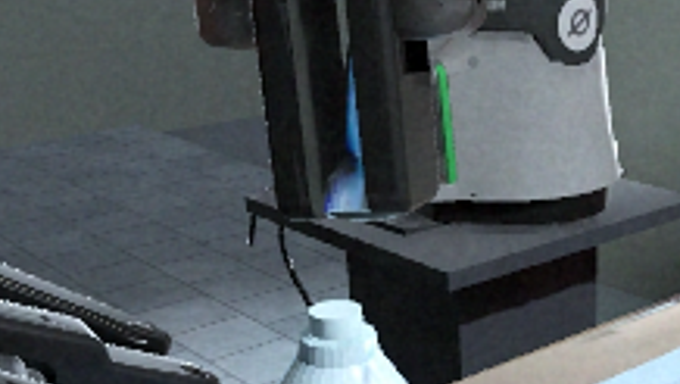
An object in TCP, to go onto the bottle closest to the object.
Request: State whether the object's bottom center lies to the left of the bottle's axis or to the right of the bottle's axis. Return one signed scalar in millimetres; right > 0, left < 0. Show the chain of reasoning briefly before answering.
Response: Bottom at [359, 215], bottle at [335, 309]
Gap along the axis ≈ 15.0 mm
Pushed straight on, it lands at [365, 298]
Its miss has a component of 31.1 px right
Scale that way ≈ 5.88 px/mm
Offset = 31.1 / 5.88 = 5.3 mm
Answer: 5.3
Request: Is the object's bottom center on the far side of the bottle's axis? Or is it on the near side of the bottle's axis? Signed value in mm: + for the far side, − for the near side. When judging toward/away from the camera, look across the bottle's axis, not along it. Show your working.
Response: Bottom at [359, 215], bottle at [335, 309]
Gap along the axis ≈ 15.0 mm
Pushed straight on, it lands at [365, 298]
Its miss has a component of 8.6 px to the far side
Scale that way ≈ 2.04 px/mm
Offset = 8.6 / 2.04 = 4.2 mm
Answer: 4.2
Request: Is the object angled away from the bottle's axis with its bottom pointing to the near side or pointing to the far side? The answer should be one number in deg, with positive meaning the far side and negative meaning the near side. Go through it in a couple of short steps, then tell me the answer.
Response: If it were straight, the object would be seen about 74° from end-on
It's seen about 98° from end-on
Its top leans 98 - 74 = 24° to the far side, so its bottom points to the near side
Answer: -24
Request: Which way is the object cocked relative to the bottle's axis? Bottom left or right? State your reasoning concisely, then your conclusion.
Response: Bottom at [359, 215]
10 mm back along its center line: [359, 156]
If it were straight, that would be at [355, 156]
The difference has a component of 5.1 px right
At about 6.05 px/mm, that's 5.1 / 6.05 = 0.8 mm
Its top leans asin(0.8 / 10) = 5° that way, so its bottom points left
Answer: Left
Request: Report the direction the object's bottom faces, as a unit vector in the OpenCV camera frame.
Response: [0.00, 1.00, -0.01]
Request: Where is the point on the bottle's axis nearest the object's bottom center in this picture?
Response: [328, 224]
